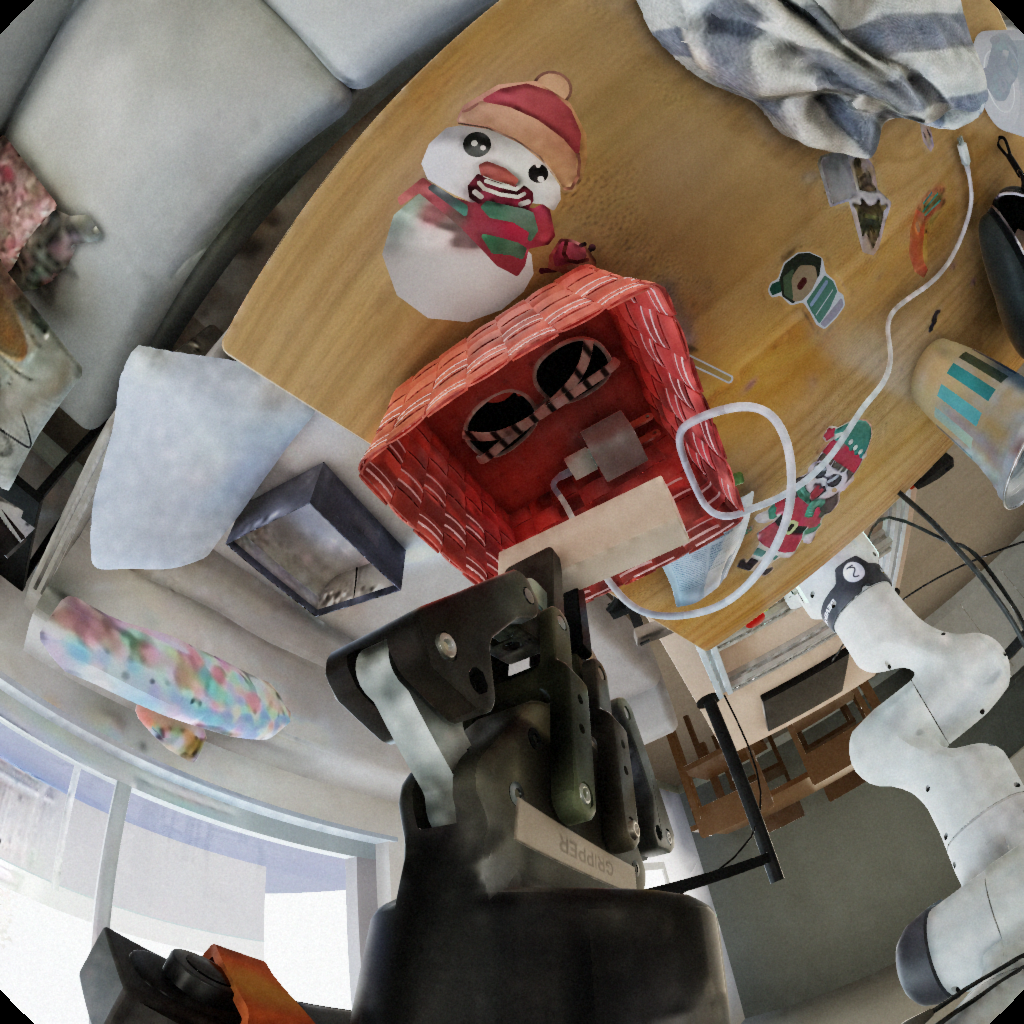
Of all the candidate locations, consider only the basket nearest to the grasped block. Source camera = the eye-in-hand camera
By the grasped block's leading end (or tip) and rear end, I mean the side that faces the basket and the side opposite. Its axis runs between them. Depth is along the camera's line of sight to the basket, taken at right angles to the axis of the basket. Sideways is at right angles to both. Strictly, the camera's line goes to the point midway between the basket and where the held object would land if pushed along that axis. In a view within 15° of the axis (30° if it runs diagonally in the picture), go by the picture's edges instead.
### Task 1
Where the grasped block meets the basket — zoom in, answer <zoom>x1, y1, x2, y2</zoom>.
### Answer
<zoom>360, 80, 940, 660</zoom>
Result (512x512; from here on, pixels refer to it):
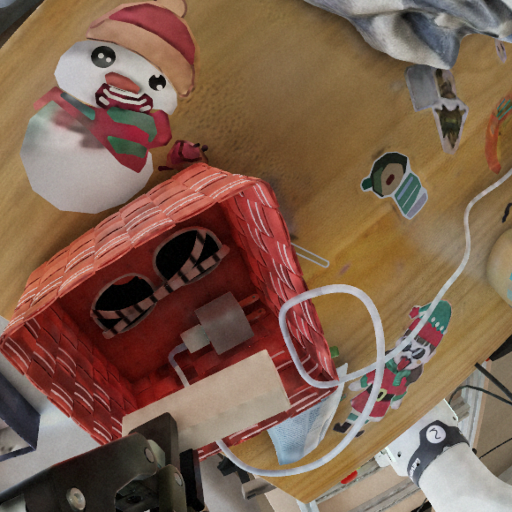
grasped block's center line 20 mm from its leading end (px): (203, 425)
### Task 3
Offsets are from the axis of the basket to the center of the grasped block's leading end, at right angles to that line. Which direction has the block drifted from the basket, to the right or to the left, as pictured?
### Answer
It has drifted to the left.
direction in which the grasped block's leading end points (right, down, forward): [-0.01, -0.65, 0.76]
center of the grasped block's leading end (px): (198, 394)
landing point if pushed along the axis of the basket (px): (189, 372)
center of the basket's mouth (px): (189, 358)
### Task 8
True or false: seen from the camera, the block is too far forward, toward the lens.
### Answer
False
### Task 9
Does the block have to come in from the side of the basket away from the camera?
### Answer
Yes
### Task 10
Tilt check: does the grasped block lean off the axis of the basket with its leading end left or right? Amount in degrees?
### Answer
right, 7.6°
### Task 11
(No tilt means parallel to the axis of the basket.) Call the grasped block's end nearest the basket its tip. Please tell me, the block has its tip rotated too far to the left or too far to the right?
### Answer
Too far to the right.
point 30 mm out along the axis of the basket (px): (206, 399)
